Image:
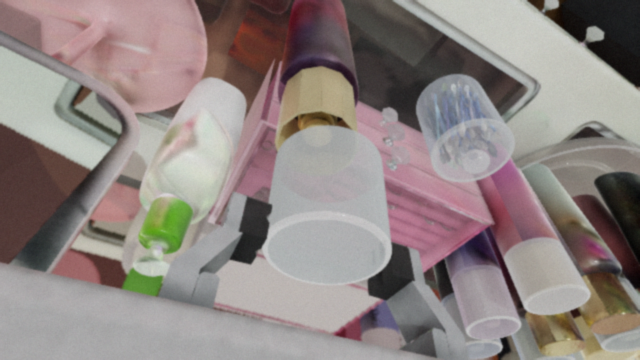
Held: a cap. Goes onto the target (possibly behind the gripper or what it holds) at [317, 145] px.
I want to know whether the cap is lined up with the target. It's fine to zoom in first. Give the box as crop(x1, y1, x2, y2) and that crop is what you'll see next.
crop(220, 30, 500, 310)
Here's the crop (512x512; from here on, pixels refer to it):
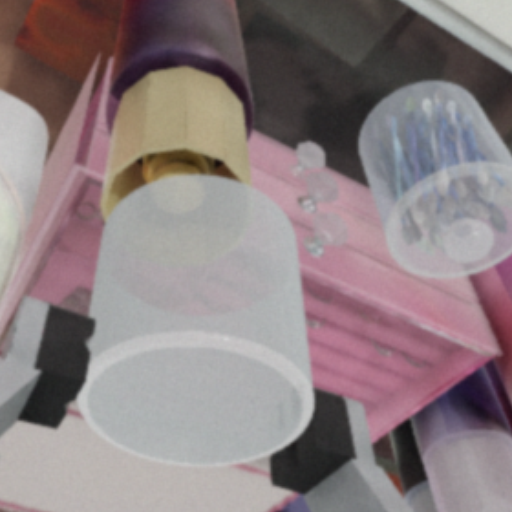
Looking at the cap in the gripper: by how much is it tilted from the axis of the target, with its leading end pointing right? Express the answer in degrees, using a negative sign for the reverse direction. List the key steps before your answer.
Leading end at [198, 252]
30 mm back along its center line: [194, 348]
If it were straight, that would be at [199, 344]
The difference has a component of 4.6 px left
At about 4.58 px/mm, that's 4.6 / 4.58 = 1.0 mm
Its tail end leans asin(1.0 / 30) = 2° that way, so its leading end points right
Final answer: 2
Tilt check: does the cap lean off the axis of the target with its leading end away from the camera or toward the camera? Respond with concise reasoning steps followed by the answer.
If it were straight, the cap would be seen about 42° from end-on
It's seen about 44° from end-on
Its tail end leans 44 - 42 = 2° away from the camera, so its leading end points toward the camera
Final answer: toward
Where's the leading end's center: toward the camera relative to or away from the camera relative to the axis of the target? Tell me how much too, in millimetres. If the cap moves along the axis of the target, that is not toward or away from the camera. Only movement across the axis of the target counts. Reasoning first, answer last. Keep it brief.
Leading end at [198, 252], target at [178, 211]
Gap along the axis ≈ 20.3 mm
Pushed straight on, it lands at [198, 202]
Its miss has a component of 8.6 px toward the camera
Scale that way ≈ 2.88 px/mm
Offset = 8.6 / 2.88 = 3.0 mm
Final answer: toward, 3.0 mm
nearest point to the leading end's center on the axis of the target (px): [176, 260]
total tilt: 3°
